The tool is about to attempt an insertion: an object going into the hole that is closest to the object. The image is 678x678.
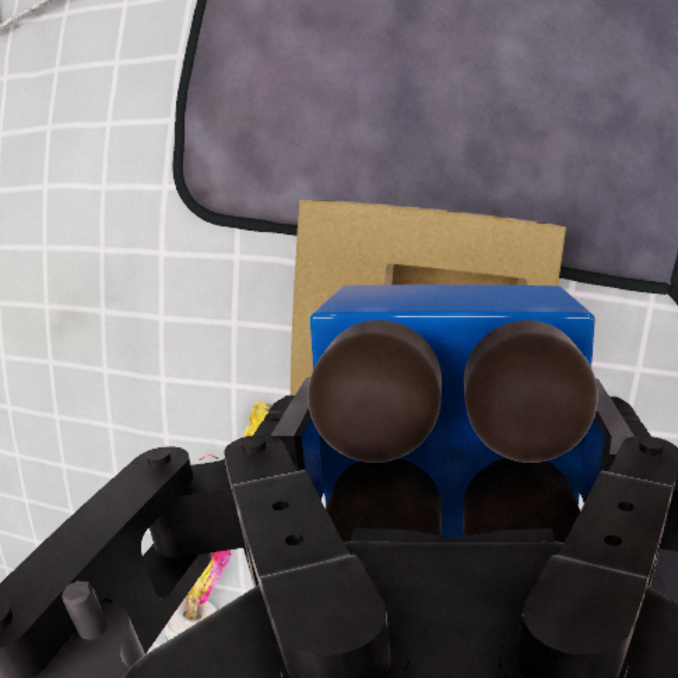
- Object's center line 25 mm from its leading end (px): (452, 424)
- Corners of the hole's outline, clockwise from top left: (386, 263), (527, 279), (508, 411), (375, 397)
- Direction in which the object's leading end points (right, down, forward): [-0.01, -0.34, 0.94]
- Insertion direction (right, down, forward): [0.01, -0.32, 0.95]
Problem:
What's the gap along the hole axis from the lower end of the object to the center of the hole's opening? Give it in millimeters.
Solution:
Can't tell exactly from nearly end-on: probably 83 to 111 mm. A side view would settle it.
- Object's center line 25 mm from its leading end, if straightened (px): (450, 422)
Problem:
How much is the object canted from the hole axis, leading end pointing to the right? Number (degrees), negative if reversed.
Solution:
-1
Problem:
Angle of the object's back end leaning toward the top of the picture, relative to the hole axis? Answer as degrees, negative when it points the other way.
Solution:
-1
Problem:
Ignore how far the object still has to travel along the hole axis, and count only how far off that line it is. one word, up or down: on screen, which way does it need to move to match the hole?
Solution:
down
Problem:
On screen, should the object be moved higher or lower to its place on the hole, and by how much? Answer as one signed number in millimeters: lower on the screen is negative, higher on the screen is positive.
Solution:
-9 mm
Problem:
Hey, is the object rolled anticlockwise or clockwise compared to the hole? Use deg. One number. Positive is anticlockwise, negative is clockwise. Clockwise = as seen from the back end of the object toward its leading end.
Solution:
6
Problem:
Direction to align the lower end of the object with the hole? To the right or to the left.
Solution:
Left
